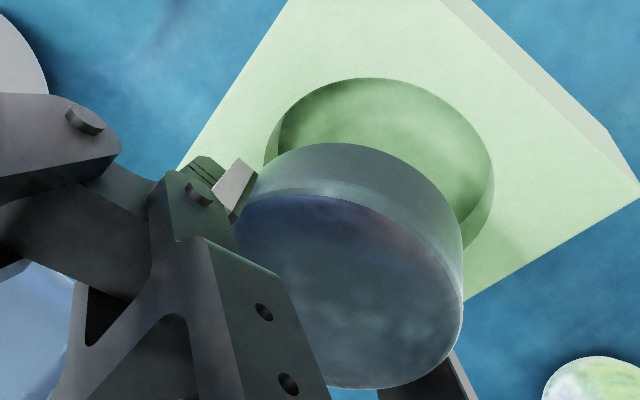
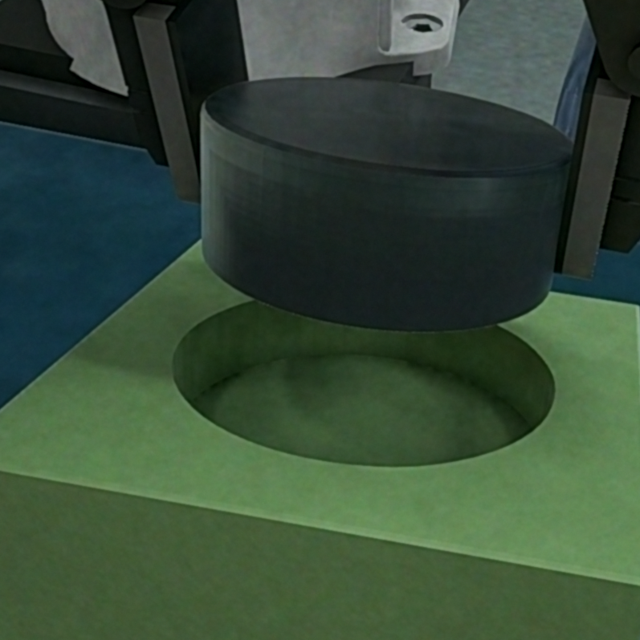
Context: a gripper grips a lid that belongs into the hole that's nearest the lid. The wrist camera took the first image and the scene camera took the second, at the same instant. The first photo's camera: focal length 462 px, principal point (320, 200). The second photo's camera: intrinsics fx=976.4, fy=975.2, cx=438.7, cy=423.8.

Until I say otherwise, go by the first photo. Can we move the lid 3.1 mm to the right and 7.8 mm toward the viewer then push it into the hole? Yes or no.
Yes. It's already straight, so go ahead.
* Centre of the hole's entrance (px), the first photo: (372, 190)
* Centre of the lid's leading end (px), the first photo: (345, 243)
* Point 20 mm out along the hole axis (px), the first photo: (361, 232)
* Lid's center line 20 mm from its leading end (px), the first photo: (328, 294)
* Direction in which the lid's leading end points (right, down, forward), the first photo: [0.26, -0.54, 0.80]
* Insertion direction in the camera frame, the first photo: [0.23, -0.55, 0.80]
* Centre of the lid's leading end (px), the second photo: (379, 258)
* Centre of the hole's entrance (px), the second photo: (367, 364)
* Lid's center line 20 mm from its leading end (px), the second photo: (391, 144)
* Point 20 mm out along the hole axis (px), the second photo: (374, 256)
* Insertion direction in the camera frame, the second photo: [-0.10, 0.86, 0.49]
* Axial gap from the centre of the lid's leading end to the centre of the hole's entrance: 16.6 mm
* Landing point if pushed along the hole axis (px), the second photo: (372, 344)
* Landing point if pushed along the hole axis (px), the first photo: (356, 208)
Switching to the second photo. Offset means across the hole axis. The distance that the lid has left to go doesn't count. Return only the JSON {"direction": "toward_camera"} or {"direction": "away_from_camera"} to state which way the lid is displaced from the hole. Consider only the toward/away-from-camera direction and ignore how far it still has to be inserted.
{"direction": "away_from_camera"}
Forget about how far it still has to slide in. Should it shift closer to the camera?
Yes
